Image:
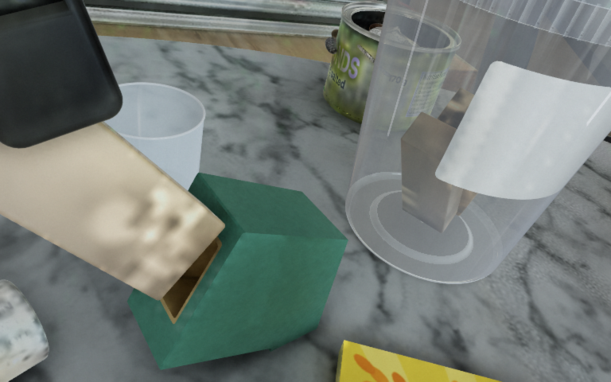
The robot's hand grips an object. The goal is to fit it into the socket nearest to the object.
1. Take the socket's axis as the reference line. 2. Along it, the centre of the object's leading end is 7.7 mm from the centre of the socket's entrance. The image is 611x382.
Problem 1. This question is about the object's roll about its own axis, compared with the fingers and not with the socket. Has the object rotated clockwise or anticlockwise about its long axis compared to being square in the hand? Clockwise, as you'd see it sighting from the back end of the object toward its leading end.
Anticlockwise
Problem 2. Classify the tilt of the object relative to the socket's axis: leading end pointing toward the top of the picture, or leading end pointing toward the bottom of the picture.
Down
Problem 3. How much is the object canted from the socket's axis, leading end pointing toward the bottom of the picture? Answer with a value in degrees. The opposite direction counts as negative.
26
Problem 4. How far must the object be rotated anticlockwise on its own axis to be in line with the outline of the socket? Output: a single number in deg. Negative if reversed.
-11
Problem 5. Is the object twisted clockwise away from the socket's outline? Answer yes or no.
No
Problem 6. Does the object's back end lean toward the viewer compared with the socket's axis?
Yes
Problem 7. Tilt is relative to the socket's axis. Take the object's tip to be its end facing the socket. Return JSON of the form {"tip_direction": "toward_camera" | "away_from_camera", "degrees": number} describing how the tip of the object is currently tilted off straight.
{"tip_direction": "away_from_camera", "degrees": 6}
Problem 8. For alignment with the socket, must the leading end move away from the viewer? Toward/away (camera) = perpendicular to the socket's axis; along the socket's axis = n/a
Yes
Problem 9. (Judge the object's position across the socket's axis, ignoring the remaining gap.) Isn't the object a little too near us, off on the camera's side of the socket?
Yes
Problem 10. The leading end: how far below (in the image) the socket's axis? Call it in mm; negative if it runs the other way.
-3.4
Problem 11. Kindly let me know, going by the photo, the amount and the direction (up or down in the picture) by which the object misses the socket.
Up, 3.4 mm
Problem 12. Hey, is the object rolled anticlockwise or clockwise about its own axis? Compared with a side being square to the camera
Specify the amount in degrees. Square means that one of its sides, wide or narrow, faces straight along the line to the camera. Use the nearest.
Clockwise, 9°
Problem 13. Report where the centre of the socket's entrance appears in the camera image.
(183, 263)
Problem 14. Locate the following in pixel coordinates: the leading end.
(183, 250)
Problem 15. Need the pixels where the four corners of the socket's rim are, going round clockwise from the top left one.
(191, 207), (218, 246), (174, 319), (151, 278)
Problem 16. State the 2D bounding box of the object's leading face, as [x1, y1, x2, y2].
[140, 203, 227, 302]
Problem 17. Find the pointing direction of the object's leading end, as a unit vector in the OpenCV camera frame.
[0.49, 0.55, 0.68]
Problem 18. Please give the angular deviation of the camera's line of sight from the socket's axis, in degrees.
54°
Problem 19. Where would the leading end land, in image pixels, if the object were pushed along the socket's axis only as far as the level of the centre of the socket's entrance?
(206, 251)
